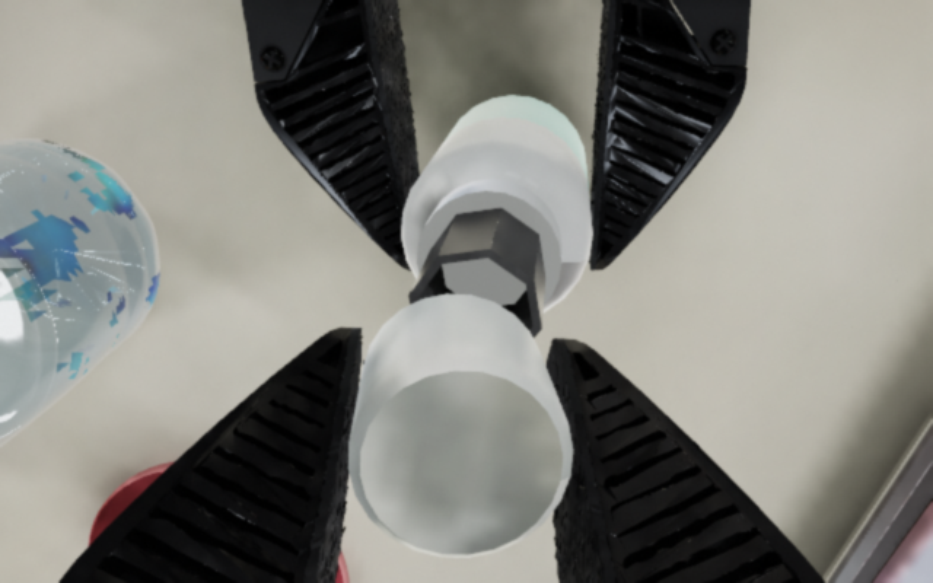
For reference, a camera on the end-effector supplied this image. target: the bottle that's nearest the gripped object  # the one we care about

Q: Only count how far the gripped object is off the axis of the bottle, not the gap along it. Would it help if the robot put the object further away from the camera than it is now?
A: No

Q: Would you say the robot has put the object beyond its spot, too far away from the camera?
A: Yes

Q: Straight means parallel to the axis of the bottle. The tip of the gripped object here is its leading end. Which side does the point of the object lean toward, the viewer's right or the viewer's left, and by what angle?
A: The viewer's left, 8°

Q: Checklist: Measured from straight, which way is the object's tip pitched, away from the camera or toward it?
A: The tip is pitched 7° away from the camera.

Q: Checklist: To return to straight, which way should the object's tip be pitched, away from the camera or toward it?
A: The tip should be pitched 7° toward the camera.

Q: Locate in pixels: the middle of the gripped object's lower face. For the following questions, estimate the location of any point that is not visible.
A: (453,381)

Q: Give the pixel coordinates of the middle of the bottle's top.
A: (474,311)

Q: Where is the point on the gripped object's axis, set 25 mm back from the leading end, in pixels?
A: (461,460)

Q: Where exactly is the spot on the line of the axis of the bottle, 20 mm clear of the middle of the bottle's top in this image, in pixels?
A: (459,367)

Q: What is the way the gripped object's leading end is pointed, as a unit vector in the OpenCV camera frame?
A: [-0.05, -0.28, 0.96]

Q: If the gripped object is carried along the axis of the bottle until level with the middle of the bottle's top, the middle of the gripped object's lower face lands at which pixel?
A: (463,345)

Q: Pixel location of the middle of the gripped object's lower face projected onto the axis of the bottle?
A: (465,344)
